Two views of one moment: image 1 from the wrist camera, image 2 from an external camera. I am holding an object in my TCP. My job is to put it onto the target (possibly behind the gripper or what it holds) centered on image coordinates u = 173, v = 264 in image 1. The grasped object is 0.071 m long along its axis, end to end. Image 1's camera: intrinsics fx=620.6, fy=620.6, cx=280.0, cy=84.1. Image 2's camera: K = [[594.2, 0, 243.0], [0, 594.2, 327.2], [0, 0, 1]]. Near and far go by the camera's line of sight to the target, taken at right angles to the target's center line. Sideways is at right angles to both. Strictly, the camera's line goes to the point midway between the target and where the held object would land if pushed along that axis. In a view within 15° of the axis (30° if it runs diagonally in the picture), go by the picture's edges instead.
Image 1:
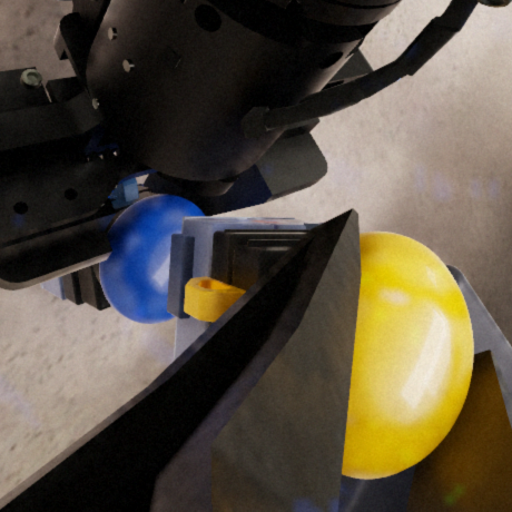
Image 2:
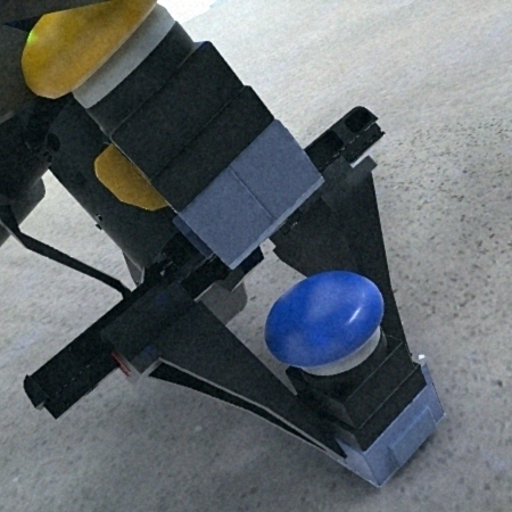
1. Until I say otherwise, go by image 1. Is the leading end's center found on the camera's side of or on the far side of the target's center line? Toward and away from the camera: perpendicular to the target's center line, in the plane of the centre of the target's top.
Camera's side

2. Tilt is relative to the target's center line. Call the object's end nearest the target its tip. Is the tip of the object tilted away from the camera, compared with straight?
Yes

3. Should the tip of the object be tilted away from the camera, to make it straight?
No
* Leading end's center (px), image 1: (231, 291)
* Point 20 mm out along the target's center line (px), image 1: (209, 278)
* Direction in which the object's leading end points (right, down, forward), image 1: [-0.49, 0.13, 0.86]
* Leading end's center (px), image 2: (251, 213)
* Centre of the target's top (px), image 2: (311, 298)
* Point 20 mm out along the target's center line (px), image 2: (286, 250)
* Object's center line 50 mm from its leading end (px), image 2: (126, 70)
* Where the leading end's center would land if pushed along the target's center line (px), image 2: (299, 305)
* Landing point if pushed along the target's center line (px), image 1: (162, 263)

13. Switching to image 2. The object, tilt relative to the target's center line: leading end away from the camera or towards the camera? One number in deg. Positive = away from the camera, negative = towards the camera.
-3

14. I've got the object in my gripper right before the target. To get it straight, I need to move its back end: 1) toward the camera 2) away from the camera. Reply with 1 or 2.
1
